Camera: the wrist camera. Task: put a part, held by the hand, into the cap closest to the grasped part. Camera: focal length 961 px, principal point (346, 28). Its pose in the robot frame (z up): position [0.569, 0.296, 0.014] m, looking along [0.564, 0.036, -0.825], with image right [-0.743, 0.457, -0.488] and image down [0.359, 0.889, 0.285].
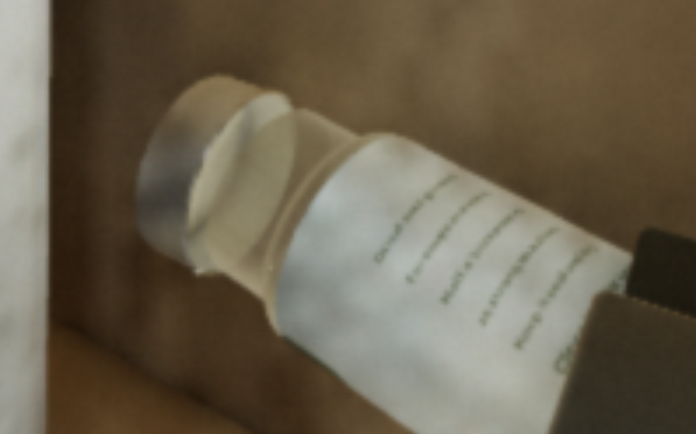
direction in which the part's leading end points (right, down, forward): [-0.77, -0.35, 0.53]
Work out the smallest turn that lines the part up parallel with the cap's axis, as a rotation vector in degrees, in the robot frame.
[-6, -7, 2]
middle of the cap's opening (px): (244, 183)
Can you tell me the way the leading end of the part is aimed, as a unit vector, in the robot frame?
[0.75, -0.65, -0.16]
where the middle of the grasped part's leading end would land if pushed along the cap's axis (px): (234, 176)
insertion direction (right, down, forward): [-0.87, -0.28, 0.41]
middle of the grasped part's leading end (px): (272, 192)
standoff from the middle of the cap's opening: 9 mm
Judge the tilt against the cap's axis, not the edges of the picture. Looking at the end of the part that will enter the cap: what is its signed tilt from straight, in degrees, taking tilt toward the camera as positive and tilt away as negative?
-7°
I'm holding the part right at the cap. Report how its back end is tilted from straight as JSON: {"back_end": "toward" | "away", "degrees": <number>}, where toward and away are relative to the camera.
{"back_end": "toward", "degrees": 7}
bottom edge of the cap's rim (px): (205, 273)
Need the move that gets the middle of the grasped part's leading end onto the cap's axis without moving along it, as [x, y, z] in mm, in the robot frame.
[2.2, 2.7, -3.9]
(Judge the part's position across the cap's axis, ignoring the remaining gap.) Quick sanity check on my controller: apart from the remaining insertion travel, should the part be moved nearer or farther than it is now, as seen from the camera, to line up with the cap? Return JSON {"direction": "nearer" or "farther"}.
{"direction": "farther"}
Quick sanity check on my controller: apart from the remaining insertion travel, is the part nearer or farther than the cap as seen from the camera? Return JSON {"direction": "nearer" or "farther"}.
{"direction": "nearer"}
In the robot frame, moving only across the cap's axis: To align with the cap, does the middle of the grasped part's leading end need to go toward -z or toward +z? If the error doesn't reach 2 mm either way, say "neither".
-z
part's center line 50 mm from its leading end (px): (484, 321)
